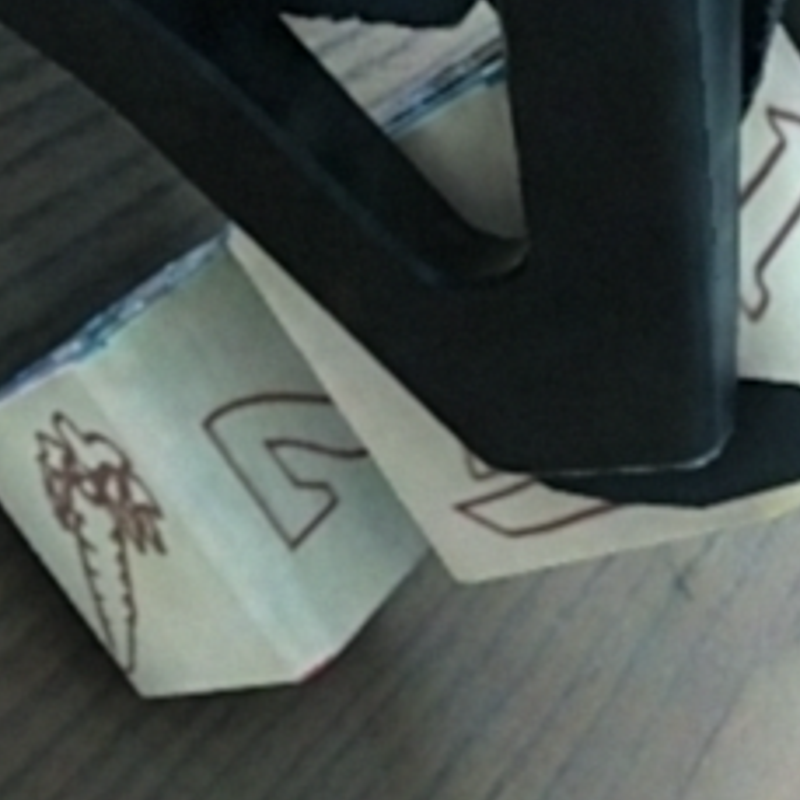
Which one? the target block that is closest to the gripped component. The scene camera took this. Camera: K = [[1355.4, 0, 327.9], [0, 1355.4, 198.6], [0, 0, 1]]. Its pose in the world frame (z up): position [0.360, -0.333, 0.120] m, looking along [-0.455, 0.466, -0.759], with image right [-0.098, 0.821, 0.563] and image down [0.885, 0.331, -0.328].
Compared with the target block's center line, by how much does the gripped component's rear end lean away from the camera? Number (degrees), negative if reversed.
4
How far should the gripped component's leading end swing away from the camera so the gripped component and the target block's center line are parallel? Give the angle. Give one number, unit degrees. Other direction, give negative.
4
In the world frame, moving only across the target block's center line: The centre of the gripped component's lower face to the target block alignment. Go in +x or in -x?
+x
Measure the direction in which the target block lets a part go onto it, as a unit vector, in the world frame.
[0.00, 0.00, -1.00]
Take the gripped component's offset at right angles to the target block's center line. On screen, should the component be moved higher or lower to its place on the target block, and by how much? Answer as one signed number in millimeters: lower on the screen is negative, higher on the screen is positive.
-3.6 mm
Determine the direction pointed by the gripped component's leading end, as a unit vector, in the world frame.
[0.05, -0.06, -1.00]
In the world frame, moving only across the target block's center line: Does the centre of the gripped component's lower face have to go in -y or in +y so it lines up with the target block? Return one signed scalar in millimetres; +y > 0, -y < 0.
-2.6
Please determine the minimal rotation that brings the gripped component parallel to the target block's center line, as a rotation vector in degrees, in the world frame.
[3, 3, 0]
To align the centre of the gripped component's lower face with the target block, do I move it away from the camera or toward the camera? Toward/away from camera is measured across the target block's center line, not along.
toward
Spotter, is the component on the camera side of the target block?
No
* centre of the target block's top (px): (320, 405)
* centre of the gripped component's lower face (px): (435, 310)
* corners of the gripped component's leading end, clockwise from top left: (208, 238), (426, 77), (617, 368), (446, 588)
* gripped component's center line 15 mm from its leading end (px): (579, 248)
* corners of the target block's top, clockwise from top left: (86, 348), (319, 172), (514, 453), (321, 677)
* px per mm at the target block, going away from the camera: 9.9
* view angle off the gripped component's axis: 47 deg
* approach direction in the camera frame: [-0.56, 0.33, 0.76]
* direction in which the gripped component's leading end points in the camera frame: [-0.61, 0.35, 0.71]
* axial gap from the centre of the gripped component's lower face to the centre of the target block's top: 11.2 mm
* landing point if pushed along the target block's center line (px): (352, 346)
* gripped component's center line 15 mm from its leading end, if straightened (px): (570, 253)
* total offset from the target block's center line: 6.5 mm
